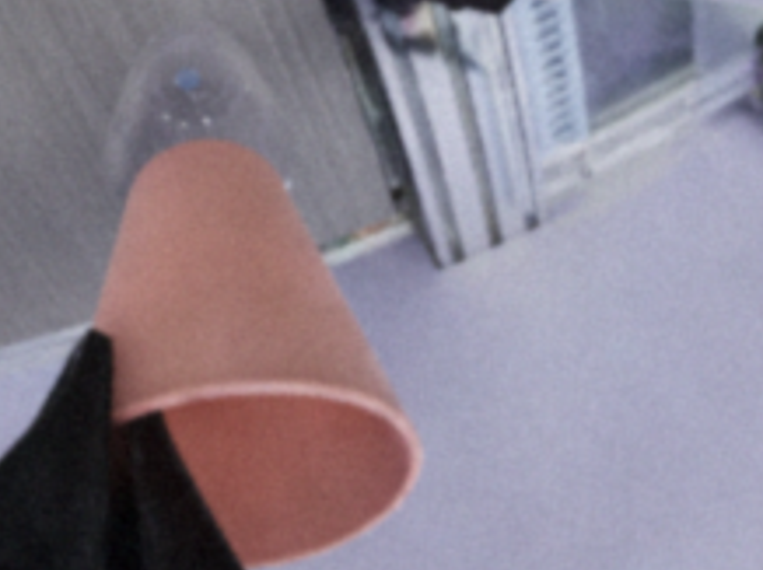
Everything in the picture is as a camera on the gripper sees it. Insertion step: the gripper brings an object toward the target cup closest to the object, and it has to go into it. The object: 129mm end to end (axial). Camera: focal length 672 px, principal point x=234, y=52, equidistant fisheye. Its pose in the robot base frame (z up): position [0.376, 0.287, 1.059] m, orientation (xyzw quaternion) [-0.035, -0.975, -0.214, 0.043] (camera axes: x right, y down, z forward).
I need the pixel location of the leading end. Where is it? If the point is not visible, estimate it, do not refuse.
x=207, y=205

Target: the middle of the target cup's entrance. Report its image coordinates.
x=200, y=165

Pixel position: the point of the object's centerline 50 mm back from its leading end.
x=217, y=291

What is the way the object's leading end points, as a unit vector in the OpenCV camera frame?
[-0.10, -0.36, 0.93]

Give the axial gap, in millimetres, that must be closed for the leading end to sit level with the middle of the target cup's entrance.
Unclear at this size: probably 16 to 46 mm. A closer look would settle it.

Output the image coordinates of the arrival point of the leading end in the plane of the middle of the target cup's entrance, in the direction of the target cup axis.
x=201, y=155

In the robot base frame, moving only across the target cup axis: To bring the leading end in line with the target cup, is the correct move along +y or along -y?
+y

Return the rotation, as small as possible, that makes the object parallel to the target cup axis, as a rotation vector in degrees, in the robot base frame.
[-3, 0, 0]

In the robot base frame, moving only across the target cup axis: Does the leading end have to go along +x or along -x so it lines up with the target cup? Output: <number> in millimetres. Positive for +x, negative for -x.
1

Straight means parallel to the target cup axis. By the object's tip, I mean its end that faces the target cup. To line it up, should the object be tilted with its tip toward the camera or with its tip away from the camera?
Tilt it 3° with its tip toward the camera.

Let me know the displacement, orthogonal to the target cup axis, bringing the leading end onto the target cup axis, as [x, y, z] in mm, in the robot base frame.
[1.2, 5.2, 0.0]

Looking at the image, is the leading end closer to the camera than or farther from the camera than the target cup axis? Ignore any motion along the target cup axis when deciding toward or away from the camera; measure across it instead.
Closer
